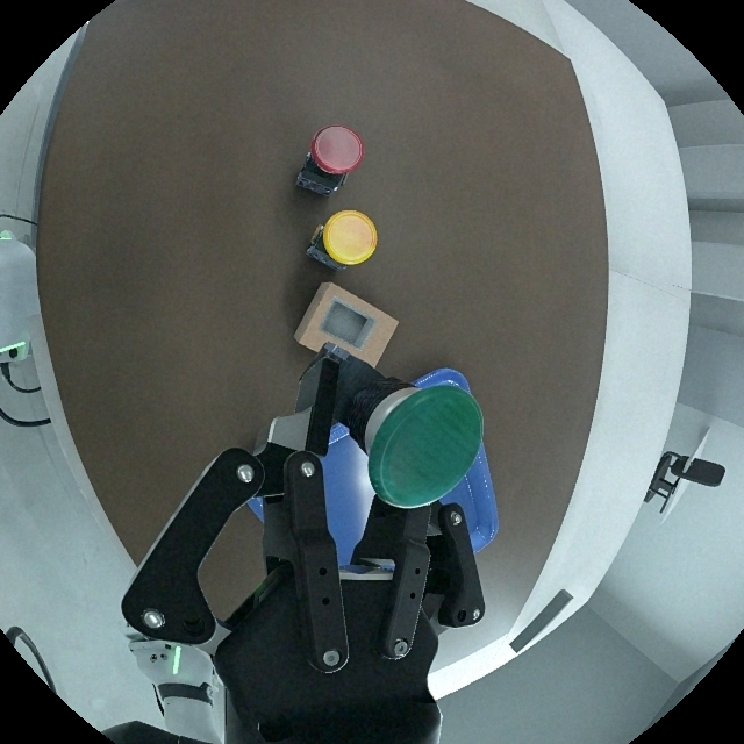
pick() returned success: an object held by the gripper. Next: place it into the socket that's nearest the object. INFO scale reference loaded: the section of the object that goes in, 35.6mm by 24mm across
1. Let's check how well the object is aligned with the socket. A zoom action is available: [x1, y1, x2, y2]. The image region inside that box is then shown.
[180, 210, 510, 540]
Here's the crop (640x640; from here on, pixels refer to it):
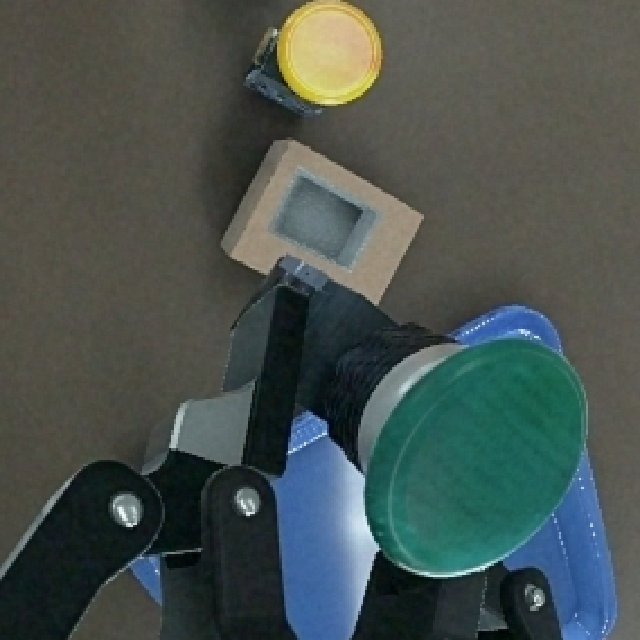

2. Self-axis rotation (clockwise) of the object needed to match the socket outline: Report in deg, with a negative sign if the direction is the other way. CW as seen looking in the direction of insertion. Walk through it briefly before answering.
Across its leading end, its midline runs from [280, 365] to [333, 294]
Matched to the socket, that would run from [287, 369] to [326, 290]
So it's rolled about 11° clockwise
=> -11

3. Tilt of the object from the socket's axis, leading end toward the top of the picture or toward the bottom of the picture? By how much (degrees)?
Up, 1°

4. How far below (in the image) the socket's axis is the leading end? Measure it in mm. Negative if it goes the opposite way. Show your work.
Leading end at [306, 330], socket at [325, 220]
Gap along the axis ≈ 103.7 mm
Pushed straight in, it lands at [245, 262]
Its miss has a component of 36.6 px toward the bottom of the picture
Scale that way ≈ 2.37 px/mm
Offset = 36.6 / 2.37 = 15.4 mm
=> 15.4

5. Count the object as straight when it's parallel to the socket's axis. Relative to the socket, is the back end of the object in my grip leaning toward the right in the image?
Yes

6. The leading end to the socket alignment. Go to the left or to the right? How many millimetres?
Right, 34.5 mm

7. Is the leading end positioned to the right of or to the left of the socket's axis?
Left

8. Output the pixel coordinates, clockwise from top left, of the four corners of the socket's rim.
[301, 170], [377, 213], [348, 269], [270, 229]

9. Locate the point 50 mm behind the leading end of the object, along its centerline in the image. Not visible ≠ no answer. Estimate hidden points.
[399, 405]

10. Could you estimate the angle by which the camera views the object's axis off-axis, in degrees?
25°

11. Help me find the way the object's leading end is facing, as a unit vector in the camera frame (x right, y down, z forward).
[-0.43, -0.25, 0.87]

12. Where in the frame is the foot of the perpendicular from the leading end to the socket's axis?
[432, 261]

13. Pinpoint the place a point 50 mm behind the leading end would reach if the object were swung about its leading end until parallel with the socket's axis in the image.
[376, 406]
